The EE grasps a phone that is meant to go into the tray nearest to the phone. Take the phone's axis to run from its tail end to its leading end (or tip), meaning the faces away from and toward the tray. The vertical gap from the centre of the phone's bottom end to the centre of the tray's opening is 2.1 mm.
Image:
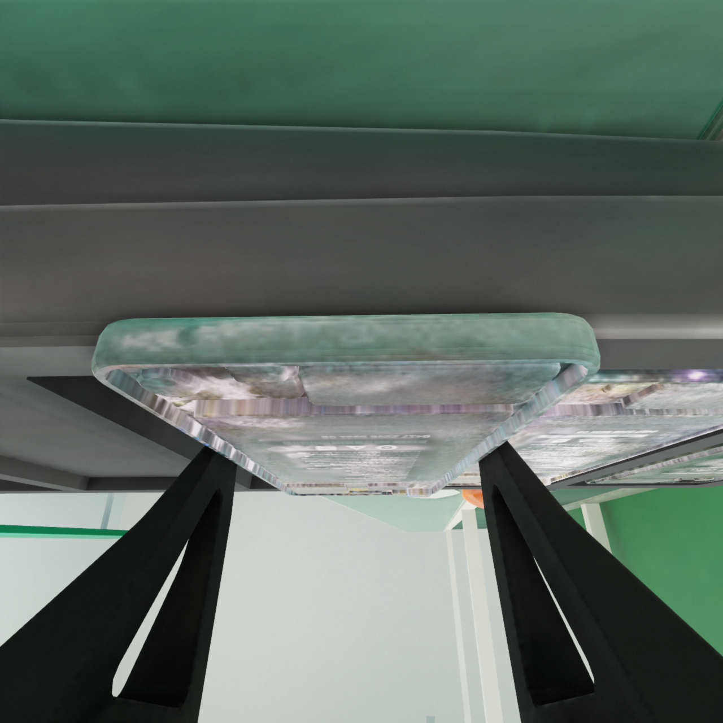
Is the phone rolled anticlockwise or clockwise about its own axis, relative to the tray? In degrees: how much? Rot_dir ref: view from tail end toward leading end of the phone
1 deg anticlockwise
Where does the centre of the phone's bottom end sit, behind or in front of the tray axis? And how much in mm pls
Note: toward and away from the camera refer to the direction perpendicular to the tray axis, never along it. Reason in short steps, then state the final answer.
Leading end at [357, 444], tray at [299, 458]
Gap along the axis ≈ 2.1 mm
Pushed straight in, it lands at [357, 438]
Its miss has a component of 19.5 px toward the viewer
Scale that way ≈ 0.6 px/mm
Offset = 19.5 / 0.6 = 32.5 mm
Final answer: 32.5 mm in front
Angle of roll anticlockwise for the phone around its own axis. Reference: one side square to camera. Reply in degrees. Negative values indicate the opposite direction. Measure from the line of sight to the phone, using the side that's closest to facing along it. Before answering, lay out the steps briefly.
Across its leading end, its midline runs from [244, 445] to [471, 443]
Square to the camera, that would run from [243, 445] to [470, 444]
So it's rolled about 1° anticlockwise
Final answer: 1
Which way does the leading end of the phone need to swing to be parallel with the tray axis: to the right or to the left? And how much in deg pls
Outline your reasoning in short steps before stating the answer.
Leading end at [357, 444]
10 mm back along its center line: [357, 475]
If it were straight, that would be at [358, 475]
The difference has a component of 0.4 px to the left
At about 3.13 px/mm, that's 0.4 / 3.13 = 0.1 mm
Its tail end leans asin(0.1 / 10) = 1° that way, so its leading end points to the right
Final answer: 1 deg left
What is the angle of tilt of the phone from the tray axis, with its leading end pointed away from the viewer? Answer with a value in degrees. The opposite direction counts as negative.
0
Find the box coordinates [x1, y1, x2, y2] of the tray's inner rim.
[17, 364, 453, 489]
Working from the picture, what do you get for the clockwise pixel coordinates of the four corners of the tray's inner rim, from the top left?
[17, 372], [453, 364], [391, 486], [249, 489]
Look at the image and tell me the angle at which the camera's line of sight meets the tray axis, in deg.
79
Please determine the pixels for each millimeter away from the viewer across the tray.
0.5
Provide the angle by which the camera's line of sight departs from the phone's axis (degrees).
77
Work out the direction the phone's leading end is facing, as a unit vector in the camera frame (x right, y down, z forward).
[-0.01, -0.91, 0.42]
